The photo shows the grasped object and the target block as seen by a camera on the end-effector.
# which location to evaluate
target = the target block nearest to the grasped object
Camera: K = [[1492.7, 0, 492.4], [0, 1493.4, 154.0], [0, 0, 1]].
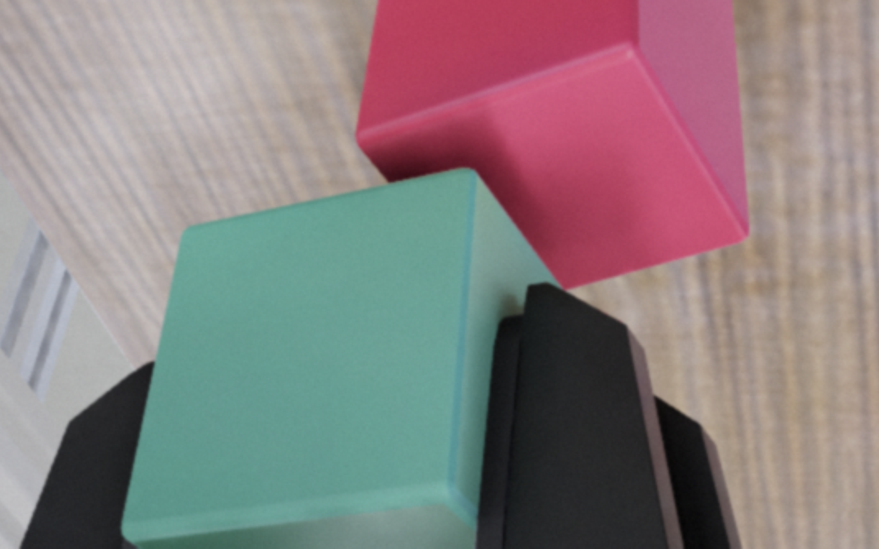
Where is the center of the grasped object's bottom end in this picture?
(395, 275)

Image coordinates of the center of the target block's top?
(556, 195)

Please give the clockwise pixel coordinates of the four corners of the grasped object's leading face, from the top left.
(179, 222), (472, 159), (594, 324), (333, 367)

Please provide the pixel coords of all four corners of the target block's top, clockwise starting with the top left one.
(347, 142), (633, 46), (755, 245), (493, 316)

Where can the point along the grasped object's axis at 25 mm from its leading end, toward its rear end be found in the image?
(368, 528)

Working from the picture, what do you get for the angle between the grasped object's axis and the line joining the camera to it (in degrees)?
59.0 deg

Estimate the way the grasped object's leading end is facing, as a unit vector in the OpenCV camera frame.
[0.05, -0.81, 0.59]

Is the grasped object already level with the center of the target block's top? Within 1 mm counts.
No

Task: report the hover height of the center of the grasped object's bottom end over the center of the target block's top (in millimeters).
7.8 mm

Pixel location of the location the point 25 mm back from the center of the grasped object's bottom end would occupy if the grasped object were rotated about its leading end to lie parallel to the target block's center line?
(364, 511)

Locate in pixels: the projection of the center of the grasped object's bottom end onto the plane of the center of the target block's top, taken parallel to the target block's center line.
(403, 212)

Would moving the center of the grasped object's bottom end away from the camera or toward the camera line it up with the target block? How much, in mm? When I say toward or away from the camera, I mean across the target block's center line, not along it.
Toward, 4.5 mm

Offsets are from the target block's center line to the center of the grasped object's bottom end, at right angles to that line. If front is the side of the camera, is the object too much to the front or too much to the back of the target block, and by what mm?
Too much to the back, 4.5 mm.

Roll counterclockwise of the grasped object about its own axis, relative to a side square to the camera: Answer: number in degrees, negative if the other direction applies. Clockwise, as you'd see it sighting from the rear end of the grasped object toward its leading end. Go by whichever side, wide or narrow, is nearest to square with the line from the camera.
29.7

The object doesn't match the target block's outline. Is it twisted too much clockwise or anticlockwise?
clockwise

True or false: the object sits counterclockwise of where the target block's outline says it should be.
False.

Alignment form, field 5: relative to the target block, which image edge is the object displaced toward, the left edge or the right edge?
Left edge

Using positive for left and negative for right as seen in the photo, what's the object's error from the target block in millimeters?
+14.7 mm

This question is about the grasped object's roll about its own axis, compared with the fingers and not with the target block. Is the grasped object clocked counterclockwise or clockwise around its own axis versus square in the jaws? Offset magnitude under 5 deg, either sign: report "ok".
ok

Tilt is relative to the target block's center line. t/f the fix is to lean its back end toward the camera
true

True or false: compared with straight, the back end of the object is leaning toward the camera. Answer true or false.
false
